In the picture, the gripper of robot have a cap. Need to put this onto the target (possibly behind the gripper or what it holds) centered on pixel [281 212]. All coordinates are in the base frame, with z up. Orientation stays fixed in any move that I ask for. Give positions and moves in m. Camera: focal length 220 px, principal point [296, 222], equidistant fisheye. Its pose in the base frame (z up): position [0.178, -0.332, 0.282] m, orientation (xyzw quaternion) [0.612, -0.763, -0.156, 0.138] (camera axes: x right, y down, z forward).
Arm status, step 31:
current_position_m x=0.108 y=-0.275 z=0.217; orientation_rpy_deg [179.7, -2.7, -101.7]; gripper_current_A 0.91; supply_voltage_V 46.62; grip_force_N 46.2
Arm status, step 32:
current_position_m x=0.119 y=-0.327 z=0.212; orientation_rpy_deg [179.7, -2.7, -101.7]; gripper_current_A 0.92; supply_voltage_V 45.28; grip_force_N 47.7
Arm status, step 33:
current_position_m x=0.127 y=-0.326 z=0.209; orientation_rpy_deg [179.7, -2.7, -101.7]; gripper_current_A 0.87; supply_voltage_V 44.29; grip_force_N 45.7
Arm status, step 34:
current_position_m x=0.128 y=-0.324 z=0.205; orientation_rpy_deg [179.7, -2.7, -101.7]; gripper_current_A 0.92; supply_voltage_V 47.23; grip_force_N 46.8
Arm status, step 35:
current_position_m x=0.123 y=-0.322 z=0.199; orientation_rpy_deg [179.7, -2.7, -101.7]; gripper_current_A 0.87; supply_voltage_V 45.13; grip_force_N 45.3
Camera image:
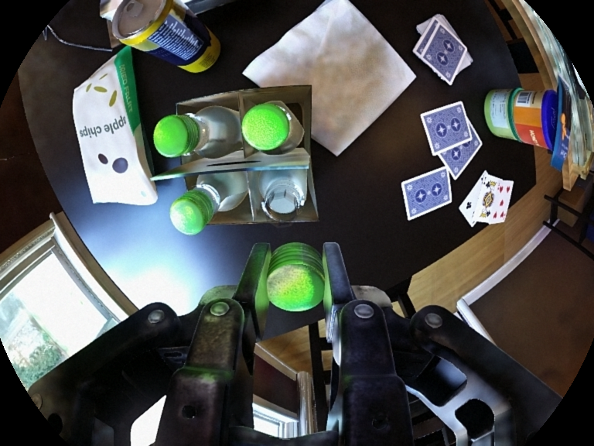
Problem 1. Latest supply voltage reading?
45.13 V
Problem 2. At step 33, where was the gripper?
x=0.127 y=-0.326 z=0.209
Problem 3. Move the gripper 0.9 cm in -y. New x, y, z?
x=0.123 y=-0.331 z=0.199
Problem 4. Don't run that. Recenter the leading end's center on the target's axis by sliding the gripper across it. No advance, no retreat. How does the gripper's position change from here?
x=0.015 y=0.005 z=0.000
